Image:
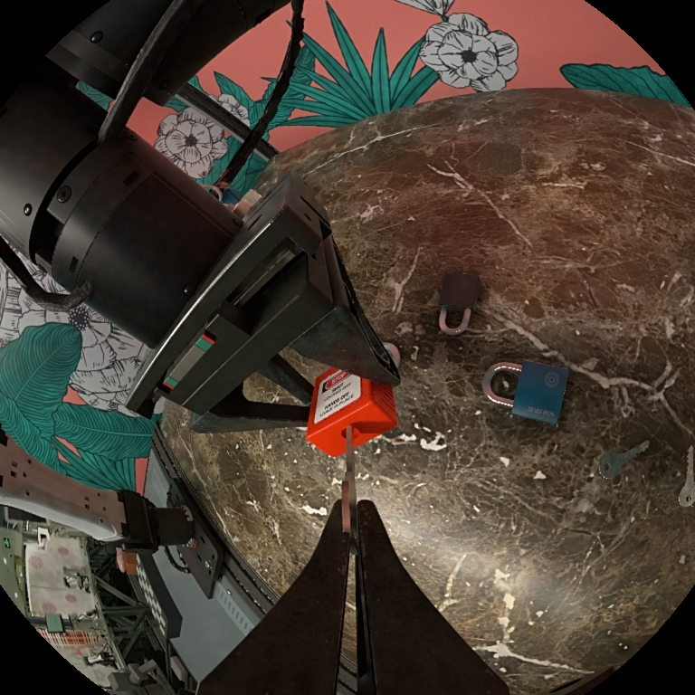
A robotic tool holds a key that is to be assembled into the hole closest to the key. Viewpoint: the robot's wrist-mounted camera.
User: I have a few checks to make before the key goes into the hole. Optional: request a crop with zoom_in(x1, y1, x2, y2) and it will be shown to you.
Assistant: zoom_in(300, 380, 400, 480)
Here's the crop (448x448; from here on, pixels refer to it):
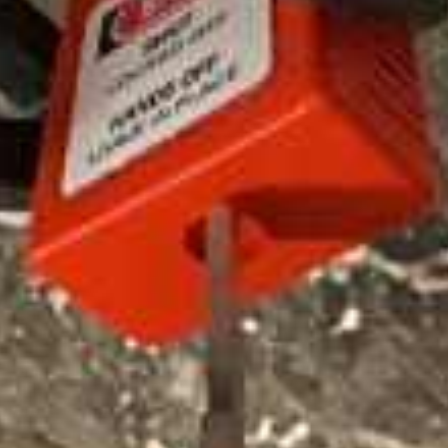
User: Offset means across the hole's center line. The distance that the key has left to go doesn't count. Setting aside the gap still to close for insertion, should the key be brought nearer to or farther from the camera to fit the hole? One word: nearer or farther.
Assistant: farther
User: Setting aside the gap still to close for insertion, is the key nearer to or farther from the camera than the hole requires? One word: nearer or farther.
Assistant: nearer
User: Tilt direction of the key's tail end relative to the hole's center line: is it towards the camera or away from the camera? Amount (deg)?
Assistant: 7.5° towards
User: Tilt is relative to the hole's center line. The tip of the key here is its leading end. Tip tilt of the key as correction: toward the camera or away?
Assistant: As correction, the tip should be tilted 7.5° toward the camera.
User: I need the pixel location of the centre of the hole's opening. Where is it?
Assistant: (225, 240)
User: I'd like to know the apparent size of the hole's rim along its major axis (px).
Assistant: 85
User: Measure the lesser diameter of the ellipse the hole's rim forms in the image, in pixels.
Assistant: 54
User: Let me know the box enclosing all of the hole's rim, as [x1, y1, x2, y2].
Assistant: [183, 212, 267, 267]
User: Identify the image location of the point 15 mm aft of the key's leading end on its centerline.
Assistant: (225, 328)
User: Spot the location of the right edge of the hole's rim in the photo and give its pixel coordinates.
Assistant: (267, 241)
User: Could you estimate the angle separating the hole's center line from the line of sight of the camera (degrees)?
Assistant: 49.3
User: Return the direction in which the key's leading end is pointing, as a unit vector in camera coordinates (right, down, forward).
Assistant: [0.00, -0.42, 0.91]
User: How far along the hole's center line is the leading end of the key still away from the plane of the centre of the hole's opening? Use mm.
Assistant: 1.3 mm
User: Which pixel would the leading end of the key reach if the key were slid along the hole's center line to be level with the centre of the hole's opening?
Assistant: (224, 207)
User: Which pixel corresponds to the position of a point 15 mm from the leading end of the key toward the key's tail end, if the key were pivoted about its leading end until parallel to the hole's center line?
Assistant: (221, 342)
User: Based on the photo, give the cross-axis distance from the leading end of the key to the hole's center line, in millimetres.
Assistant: 5.0
